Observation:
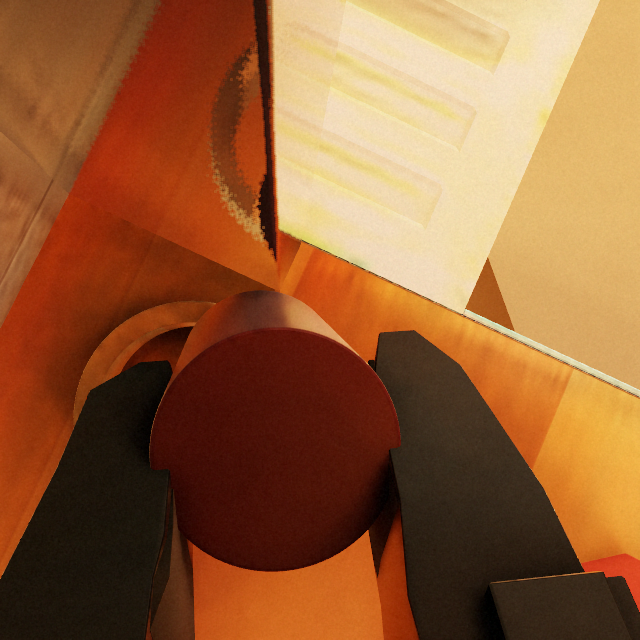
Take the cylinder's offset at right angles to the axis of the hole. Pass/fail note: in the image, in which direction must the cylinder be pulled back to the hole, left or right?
Left
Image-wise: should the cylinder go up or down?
Down
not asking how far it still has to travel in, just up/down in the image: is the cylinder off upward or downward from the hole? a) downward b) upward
b
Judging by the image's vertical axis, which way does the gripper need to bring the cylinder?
Down
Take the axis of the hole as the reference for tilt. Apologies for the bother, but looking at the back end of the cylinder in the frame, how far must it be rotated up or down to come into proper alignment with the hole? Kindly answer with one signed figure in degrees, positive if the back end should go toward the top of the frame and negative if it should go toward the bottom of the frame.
+9°
